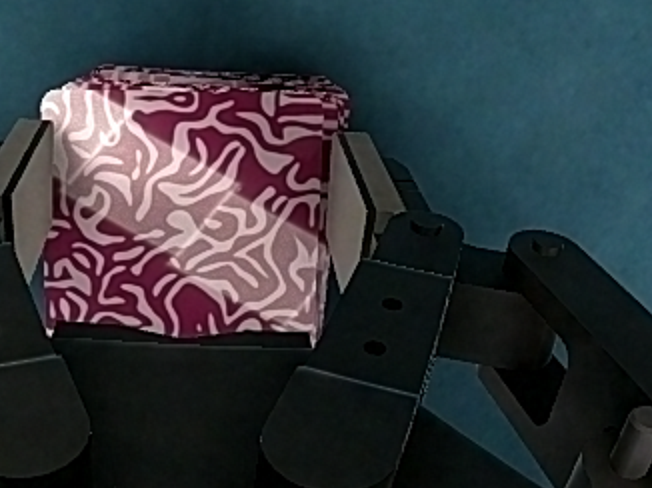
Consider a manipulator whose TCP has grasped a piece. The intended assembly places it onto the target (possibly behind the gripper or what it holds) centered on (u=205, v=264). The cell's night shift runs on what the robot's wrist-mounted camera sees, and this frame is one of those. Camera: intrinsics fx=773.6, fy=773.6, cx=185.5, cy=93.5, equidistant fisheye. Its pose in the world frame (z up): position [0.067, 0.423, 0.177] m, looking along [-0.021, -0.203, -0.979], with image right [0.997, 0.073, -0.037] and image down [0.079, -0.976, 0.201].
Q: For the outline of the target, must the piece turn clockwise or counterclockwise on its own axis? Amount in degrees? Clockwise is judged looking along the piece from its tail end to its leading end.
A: 0.9° clockwise
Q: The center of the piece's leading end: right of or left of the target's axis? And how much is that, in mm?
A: 2.8 mm left
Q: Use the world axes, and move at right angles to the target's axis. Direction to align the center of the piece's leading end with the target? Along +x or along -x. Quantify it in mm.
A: 2.8 mm +x
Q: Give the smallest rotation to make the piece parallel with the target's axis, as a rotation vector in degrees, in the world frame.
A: [7, -1, 0]
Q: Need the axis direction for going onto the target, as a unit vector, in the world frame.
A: [0.00, 0.00, -1.00]
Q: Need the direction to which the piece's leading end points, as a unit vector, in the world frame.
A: [-0.01, -0.12, -0.99]
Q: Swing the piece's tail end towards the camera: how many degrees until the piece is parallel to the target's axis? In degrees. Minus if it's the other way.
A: -6.7
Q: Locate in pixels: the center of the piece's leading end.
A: (191, 289)
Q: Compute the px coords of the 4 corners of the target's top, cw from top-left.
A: (89, 68), (353, 89), (303, 423), (78, 406)
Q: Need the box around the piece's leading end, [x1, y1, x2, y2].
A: [56, 76, 345, 466]
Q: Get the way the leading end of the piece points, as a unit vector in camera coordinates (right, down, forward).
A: [0.02, -0.09, 1.00]
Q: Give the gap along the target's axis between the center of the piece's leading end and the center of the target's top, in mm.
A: 14.7
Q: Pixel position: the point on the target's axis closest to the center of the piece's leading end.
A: (204, 292)
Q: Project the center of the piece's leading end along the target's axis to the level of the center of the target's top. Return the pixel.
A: (193, 261)
